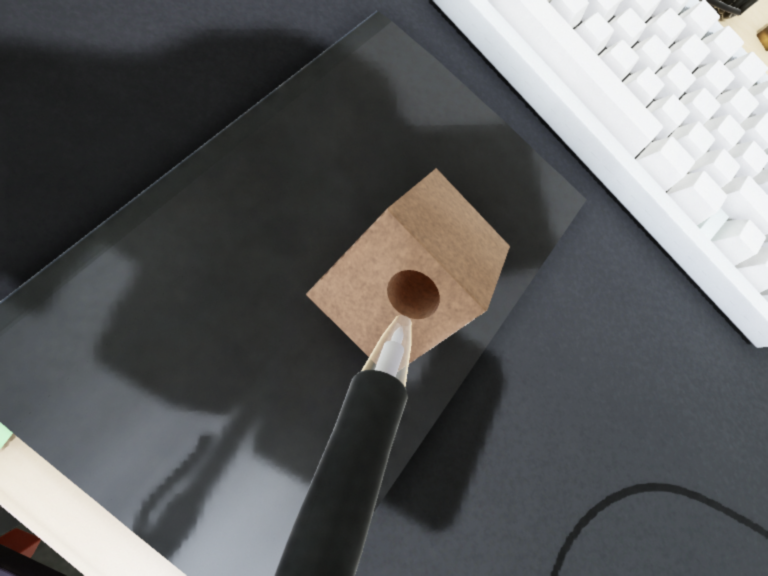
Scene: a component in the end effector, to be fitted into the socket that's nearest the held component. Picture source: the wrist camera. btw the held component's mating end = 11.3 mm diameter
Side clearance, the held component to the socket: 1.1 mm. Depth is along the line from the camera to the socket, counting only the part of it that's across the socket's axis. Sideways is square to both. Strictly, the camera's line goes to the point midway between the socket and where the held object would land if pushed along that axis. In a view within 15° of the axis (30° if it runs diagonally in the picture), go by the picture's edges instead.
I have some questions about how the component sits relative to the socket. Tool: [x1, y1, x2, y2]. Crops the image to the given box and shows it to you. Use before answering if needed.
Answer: [300, 230, 570, 500]
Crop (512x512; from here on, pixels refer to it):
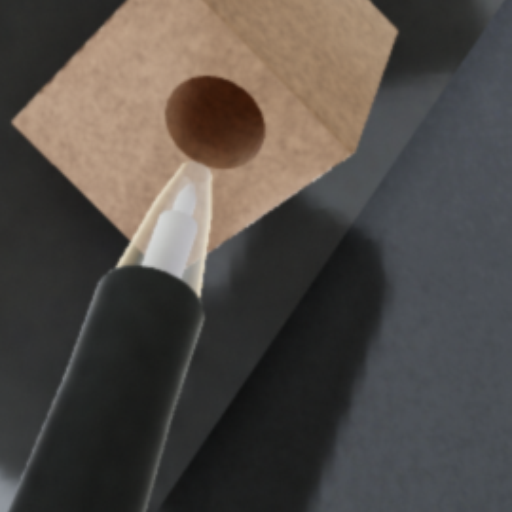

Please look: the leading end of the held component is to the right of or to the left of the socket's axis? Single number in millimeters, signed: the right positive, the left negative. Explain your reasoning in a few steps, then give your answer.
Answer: Leading end at x=196, y=171, socket at x=214, y=123
Gap along the axis ≈ 11.3 mm
Pushed straight in, it lands at x=225, y=126
Its miss has a component of 11.2 px to the right
Scale that way ≈ 7.83 px/mm
Offset = 11.2 / 7.83 = 1.4 mm
=> 1.4

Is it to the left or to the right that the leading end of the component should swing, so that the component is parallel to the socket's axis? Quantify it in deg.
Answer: 11 degrees right

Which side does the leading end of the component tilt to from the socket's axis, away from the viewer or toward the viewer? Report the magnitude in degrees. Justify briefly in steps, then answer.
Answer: If it were straight, the component would be seen about 37° from end-on
It's seen about 52° from end-on
Its back end leans 52 - 37 = 15° away from the viewer, so its leading end points toward the viewer
=> 15 degrees toward

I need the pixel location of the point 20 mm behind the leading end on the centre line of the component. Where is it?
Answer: x=144, y=320

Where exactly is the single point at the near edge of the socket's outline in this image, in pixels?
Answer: x=239, y=85

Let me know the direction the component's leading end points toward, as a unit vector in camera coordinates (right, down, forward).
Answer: [0.29, -0.70, 0.66]

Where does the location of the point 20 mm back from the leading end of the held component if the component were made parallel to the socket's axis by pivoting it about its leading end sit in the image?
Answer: x=127, y=276
